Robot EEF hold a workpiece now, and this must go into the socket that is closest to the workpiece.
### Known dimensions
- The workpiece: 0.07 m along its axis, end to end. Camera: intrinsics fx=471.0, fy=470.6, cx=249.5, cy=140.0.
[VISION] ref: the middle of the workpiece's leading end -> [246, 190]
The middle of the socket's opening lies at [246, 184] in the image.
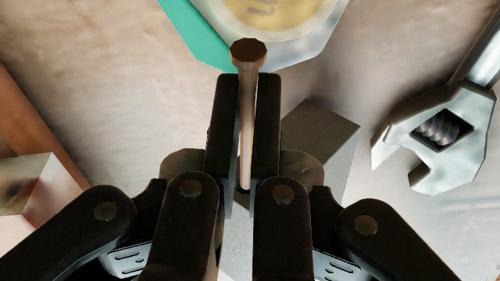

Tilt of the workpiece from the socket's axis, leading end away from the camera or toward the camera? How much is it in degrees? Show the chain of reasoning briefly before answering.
Leading end at [246, 190]
50 mm back along its center line: [247, 102]
If it were straight, that would be at [249, 87]
The difference has a component of 13.6 px toward the camera
At about 2.1 px/mm, that's 13.6 / 2.1 = 6.5 mm
Its rear end leans asin(6.5 / 50) = 7° that way, so its leading end points away from the camera
=> 7° away
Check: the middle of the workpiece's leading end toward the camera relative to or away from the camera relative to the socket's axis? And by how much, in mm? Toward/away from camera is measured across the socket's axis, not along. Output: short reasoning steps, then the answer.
Leading end at [246, 190], socket at [246, 184]
Gap along the axis ≈ 0.6 mm
Pushed straight in, it lands at [246, 191]
Its miss has a component of 6.8 px toward the camera
Scale that way ≈ 2.01 px/mm
Offset = 6.8 / 2.01 = 3.4 mm
=> 3.4 mm toward
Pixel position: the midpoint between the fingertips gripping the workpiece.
[249, 95]
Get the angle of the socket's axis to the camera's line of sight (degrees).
40
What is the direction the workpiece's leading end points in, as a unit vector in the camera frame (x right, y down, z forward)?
[-0.01, 0.61, 0.79]
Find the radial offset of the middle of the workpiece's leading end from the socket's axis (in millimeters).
3.4
